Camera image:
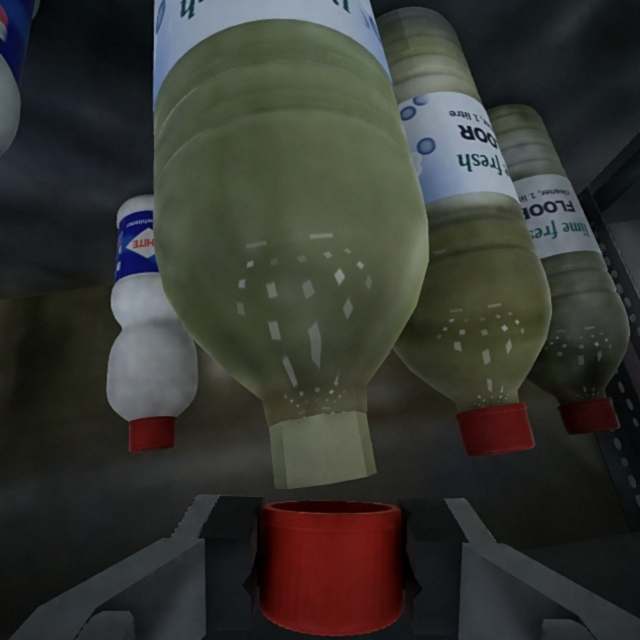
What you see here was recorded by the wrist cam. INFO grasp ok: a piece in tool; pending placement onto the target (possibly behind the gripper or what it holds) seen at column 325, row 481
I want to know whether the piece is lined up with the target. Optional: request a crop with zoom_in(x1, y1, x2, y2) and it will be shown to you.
zoom_in(220, 420, 440, 640)
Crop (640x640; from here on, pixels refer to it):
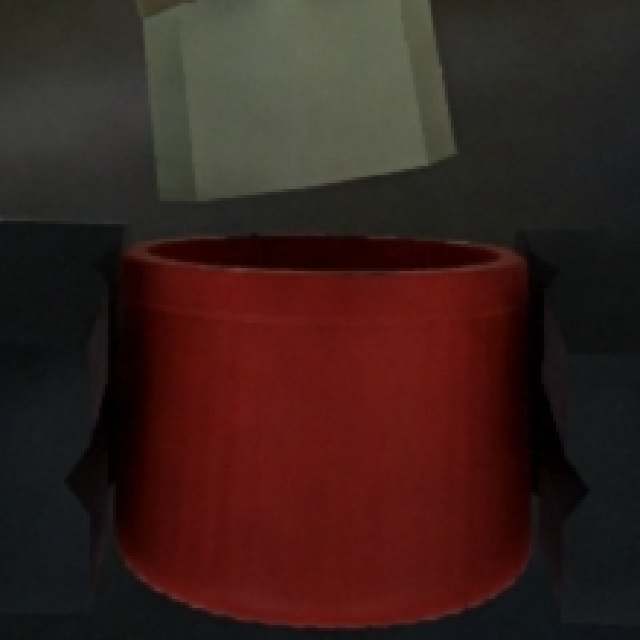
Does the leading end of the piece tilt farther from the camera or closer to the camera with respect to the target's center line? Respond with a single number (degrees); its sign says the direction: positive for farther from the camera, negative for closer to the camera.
+1
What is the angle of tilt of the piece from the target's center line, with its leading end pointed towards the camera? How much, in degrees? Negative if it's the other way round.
-1
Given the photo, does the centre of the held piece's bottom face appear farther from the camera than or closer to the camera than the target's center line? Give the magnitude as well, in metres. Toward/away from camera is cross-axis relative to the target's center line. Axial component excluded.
Can't tell exactly from this view: probably between 0.0220 m closer and 0.0040 m closer. I'd look again from closer, or from another side.
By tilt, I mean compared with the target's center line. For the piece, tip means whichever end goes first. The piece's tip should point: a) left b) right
a
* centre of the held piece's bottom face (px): [323, 250]
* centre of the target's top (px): [307, 177]
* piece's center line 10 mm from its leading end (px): [322, 402]
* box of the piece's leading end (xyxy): [118, 233, 529, 274]
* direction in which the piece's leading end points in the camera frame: [0.01, -0.93, 0.36]
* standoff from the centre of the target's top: 0.0048 m
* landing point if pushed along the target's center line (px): [313, 183]
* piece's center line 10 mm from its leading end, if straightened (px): [343, 400]
